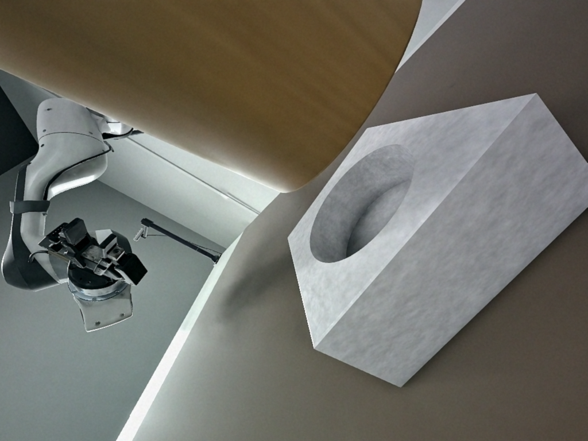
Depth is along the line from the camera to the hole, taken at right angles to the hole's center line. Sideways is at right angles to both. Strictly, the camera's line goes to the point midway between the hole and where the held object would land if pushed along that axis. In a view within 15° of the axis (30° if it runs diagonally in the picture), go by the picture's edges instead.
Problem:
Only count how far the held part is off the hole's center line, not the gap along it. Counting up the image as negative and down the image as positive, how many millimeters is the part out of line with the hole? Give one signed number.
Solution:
-28.8 mm
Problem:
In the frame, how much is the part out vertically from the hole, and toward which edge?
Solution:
28.8 mm, toward the top edge
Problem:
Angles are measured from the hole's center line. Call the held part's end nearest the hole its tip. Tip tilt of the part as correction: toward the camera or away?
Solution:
As correction, the tip should be tilted 11.9° toward the camera.
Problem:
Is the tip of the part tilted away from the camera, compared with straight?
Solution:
Yes
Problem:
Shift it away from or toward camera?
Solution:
Away
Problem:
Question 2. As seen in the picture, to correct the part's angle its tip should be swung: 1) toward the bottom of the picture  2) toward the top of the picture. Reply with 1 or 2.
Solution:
1
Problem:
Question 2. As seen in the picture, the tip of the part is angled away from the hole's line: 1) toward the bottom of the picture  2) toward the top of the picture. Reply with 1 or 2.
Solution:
2
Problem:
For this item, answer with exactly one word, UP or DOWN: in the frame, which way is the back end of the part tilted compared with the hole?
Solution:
DOWN
